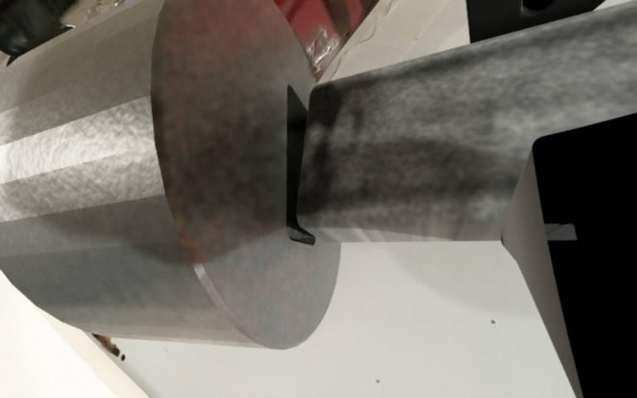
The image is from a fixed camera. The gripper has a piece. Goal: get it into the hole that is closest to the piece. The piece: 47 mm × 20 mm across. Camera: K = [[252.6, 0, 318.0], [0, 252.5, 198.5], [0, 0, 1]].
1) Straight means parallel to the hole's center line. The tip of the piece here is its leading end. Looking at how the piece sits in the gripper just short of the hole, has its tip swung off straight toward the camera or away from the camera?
Its tip has swung 4° away from the camera.
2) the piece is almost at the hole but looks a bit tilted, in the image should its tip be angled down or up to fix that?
its tip should be angled down.
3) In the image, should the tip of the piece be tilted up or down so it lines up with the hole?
down
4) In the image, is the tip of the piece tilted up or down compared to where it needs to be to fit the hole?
up
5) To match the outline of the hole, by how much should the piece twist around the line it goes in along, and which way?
Anticlockwise, 7°.
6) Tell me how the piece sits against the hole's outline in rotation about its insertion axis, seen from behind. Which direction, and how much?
Clockwise, 7 degrees
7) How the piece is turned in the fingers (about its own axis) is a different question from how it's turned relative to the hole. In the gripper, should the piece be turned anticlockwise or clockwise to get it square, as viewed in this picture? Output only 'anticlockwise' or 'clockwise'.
anticlockwise
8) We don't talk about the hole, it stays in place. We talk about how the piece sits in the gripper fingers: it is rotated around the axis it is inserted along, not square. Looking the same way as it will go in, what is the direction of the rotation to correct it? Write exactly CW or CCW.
CCW
